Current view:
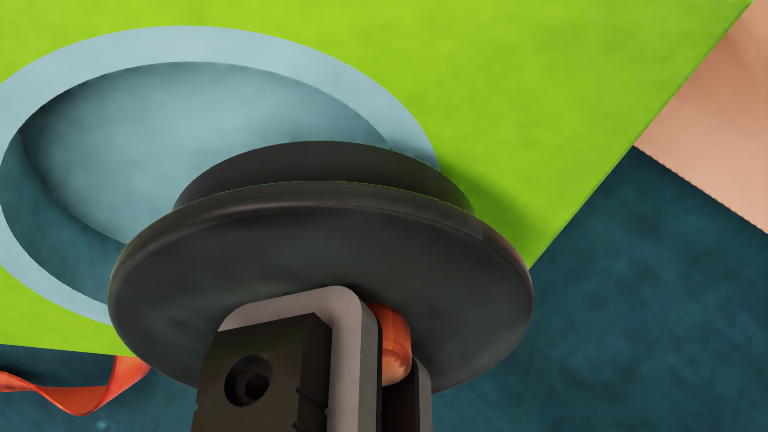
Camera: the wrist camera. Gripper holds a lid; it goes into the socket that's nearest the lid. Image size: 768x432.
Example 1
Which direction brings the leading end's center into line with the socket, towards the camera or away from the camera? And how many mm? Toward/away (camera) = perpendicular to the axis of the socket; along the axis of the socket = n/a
0.6 mm towards
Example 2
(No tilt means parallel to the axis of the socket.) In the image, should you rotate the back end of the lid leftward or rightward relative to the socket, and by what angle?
Rightward, 3°
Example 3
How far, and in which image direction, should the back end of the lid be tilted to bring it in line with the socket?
3° to the right
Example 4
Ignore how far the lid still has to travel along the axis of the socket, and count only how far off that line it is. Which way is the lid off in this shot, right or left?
It's off to the right.
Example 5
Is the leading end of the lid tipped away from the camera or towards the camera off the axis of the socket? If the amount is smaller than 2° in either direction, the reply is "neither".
towards
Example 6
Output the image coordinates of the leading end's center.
(325, 240)
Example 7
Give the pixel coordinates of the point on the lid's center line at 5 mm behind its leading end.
(325, 267)
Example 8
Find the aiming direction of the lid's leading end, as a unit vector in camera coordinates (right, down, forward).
[-0.03, -0.81, 0.59]
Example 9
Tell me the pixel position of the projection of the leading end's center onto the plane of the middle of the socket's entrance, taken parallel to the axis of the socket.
(324, 219)
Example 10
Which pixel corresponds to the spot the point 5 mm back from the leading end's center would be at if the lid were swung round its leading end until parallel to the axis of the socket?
(327, 265)
